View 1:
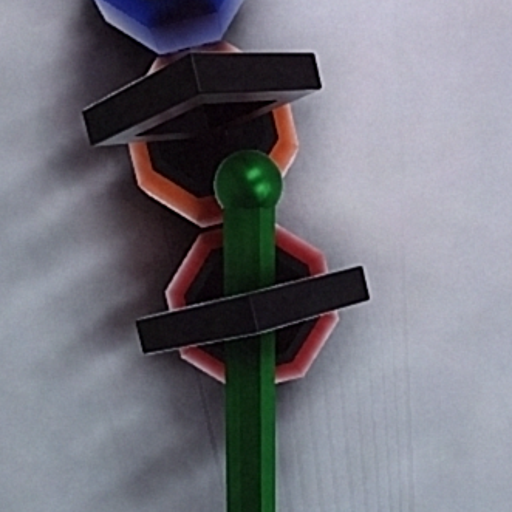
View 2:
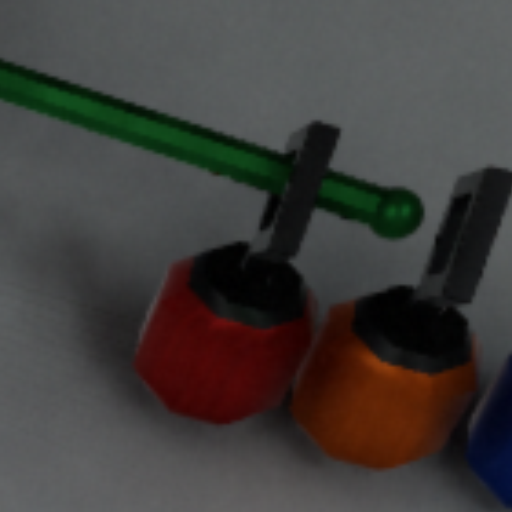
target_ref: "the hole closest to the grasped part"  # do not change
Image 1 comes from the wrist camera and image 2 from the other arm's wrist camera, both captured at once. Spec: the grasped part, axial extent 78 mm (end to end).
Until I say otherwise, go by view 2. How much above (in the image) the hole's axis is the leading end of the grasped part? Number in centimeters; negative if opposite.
0.0
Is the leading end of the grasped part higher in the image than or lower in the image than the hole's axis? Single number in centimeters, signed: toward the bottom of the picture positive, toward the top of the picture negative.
0.0
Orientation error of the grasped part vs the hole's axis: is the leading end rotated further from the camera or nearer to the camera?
Nearer
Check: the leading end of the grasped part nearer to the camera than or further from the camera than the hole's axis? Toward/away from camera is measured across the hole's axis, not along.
Nearer
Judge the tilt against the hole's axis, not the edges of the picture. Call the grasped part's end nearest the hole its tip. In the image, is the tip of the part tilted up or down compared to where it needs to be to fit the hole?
down
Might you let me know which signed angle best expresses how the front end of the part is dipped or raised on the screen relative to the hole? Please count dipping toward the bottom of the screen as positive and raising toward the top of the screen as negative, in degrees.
+4.2°
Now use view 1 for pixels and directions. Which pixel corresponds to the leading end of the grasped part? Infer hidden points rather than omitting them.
(248, 149)
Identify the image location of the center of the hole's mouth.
(206, 117)
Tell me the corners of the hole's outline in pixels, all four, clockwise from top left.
(133, 135), (202, 103), (278, 99), (209, 129)
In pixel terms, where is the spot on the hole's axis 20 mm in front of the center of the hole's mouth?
(264, 360)
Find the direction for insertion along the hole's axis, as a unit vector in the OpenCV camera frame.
[-0.24, -0.97, -0.10]
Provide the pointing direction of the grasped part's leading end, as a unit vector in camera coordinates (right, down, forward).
[-0.01, -0.98, -0.19]
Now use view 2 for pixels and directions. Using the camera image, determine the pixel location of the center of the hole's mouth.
(449, 235)
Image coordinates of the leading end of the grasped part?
(421, 222)
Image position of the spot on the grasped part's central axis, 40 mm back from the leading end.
(45, 95)
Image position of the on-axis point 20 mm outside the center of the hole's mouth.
(251, 183)
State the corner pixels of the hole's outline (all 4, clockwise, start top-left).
(454, 198), (473, 192), (444, 272), (426, 276)
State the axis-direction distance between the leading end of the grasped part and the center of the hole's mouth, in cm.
0.4 cm
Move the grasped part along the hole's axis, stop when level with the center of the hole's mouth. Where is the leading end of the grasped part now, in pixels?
(458, 232)
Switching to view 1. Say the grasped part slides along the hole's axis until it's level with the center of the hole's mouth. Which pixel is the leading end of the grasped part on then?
(237, 102)
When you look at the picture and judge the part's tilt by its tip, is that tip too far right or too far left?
The tip is too far right.
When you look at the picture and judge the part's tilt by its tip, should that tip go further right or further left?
The tip should go further left.
